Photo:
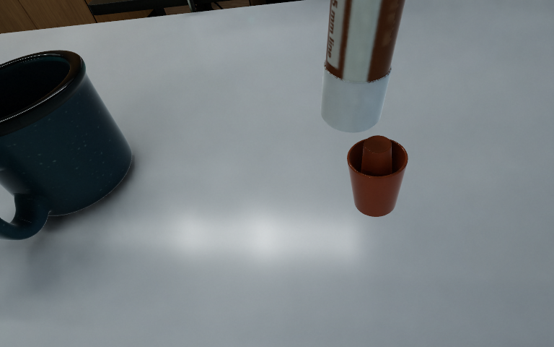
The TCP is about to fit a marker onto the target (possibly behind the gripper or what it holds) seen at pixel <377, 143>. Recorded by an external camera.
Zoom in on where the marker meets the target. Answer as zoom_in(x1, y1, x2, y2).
zoom_in(230, 30, 420, 220)
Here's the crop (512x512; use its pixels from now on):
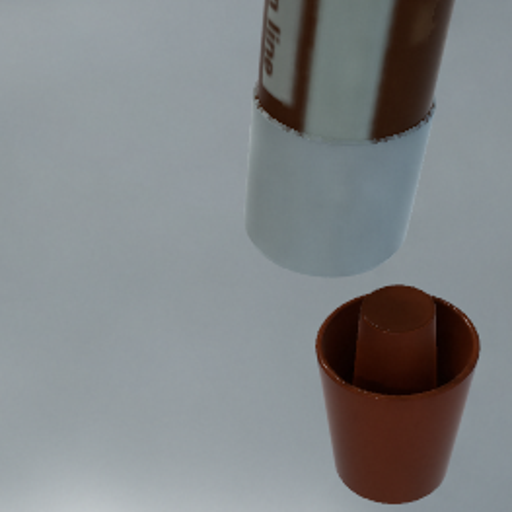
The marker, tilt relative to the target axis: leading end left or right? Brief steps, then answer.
Leading end at (323, 229)
20 mm back along its center line: (347, 62)
If it were straight, that would be at (318, 64)
The difference has a component of 29.4 px right
At about 10.64 px/mm, that's 29.4 / 10.64 = 2.8 mm
Its back end leans asin(2.8 / 20) = 8° that way, so its leading end points left
Answer: left
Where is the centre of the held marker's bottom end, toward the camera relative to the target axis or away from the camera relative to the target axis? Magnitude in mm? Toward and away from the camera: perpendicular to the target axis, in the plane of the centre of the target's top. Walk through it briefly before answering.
Leading end at (323, 229), target at (397, 307)
Gap along the axis ≈ 10.0 mm
Pushed straight on, it lands at (325, 296)
Its miss has a component of 11.7 px away from the camera
Scale that way ≈ 5.74 px/mm
Offset = 11.7 / 5.74 = 2.0 mm
Answer: away, 2.0 mm
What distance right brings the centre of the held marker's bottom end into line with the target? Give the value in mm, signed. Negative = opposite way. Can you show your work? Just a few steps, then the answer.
Leading end at (323, 229), target at (397, 307)
Gap along the axis ≈ 10.0 mm
Pushed straight on, it lands at (325, 296)
Its miss has a component of 72.6 px left
Scale that way ≈ 8.79 px/mm
Offset = 72.6 / 8.79 = 8.3 mm
Answer: 8.3
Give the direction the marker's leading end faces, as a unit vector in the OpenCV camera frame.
[0.03, 0.68, 0.73]
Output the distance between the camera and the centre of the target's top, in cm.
11.5 cm
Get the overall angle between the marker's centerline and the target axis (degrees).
8°
